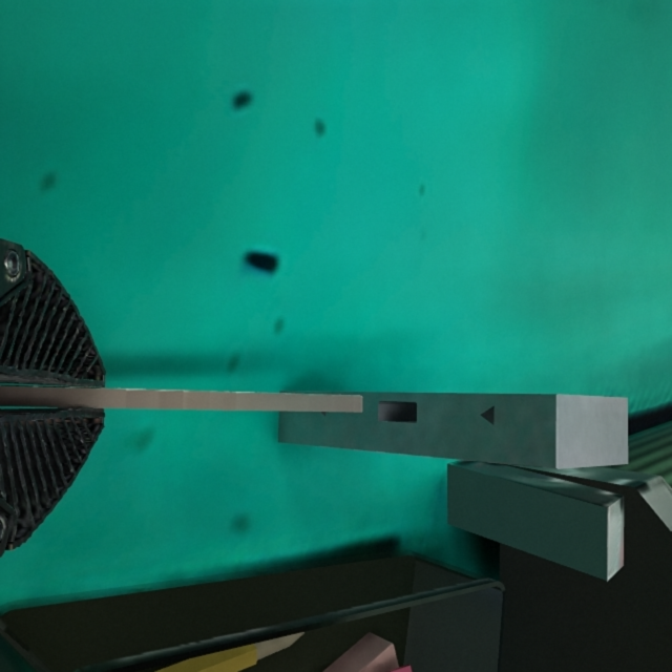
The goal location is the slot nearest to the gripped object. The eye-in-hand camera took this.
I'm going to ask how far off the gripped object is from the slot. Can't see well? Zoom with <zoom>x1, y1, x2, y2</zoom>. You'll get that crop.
<zoom>190, 280, 500, 590</zoom>
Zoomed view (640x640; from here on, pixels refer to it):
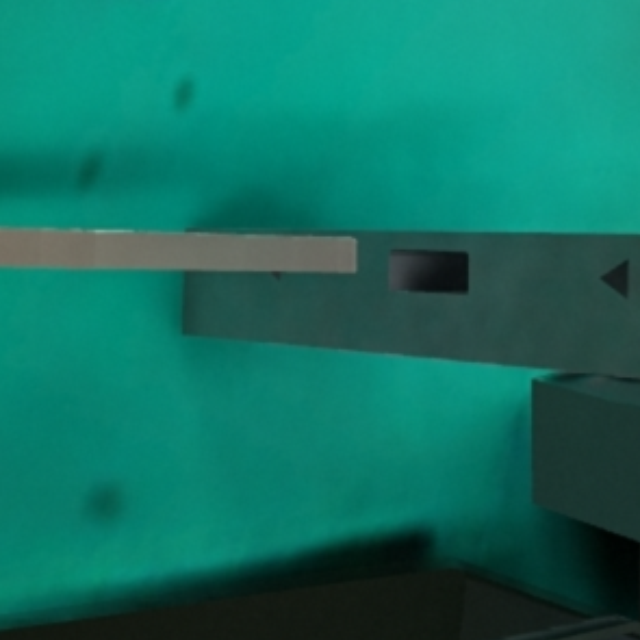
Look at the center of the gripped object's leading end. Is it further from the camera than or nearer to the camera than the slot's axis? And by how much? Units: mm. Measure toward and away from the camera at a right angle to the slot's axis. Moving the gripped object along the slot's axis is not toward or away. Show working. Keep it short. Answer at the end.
Leading end at (334, 254), slot at (427, 271)
Gap along the axis ≈ 23.1 mm
Pushed straight in, it lands at (440, 257)
Its miss has a component of 12.1 px nearer to the camera
Scale that way ≈ 4.7 px/mm
Offset = 12.1 / 4.7 = 2.6 mm
Answer: nearer, 2.6 mm
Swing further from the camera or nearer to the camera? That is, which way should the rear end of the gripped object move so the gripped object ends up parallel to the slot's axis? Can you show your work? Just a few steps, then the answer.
Leading end at (334, 254)
30 mm back along its center line: (145, 249)
If it were straight, that would be at (173, 249)
The difference has a component of 33.3 px further from the camera
At about 4.5 px/mm, that's 33.3 / 4.5 = 7.4 mm
Its rear end leans asin(7.4 / 30) = 14° that way, so its leading end points nearer to the camera
Answer: nearer
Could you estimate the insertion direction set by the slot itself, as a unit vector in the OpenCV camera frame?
[0.73, 0.08, 0.67]
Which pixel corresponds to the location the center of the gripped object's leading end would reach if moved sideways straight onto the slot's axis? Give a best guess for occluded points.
(322, 269)
